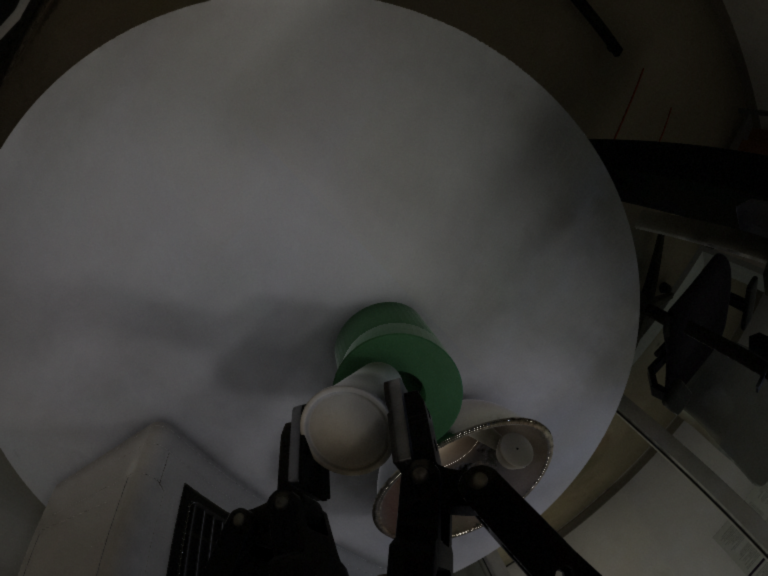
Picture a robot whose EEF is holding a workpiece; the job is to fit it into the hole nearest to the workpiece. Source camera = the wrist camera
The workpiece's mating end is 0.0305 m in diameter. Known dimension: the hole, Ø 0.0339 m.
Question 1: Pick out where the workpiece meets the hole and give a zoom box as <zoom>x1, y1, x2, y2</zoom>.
<zoom>260, 290, 500, 530</zoom>
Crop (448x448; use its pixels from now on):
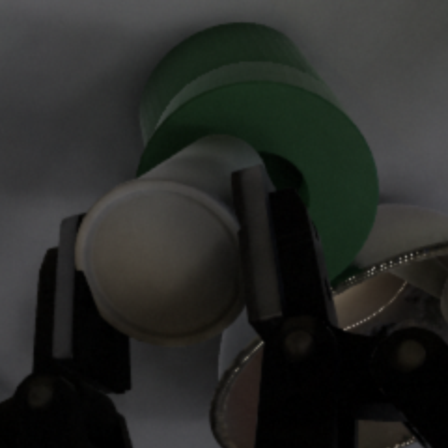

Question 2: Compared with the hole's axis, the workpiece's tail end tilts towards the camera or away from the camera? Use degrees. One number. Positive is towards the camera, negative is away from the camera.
6

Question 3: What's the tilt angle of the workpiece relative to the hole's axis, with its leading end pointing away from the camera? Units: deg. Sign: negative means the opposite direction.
6

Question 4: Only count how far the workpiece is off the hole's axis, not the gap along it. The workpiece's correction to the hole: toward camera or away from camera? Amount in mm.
Away from camera, 9 mm.

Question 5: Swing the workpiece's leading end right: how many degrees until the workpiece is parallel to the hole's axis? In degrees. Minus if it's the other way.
-7

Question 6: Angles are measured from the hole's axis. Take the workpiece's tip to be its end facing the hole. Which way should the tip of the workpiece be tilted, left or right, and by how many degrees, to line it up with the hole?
Left, 7 degrees
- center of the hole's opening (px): [257, 201]
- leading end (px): [221, 178]
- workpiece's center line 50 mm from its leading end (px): [189, 226]
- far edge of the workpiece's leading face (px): [220, 221]
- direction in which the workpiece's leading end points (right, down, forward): [0.14, 0.05, 0.99]
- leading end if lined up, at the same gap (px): [257, 205]
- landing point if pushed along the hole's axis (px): [221, 174]
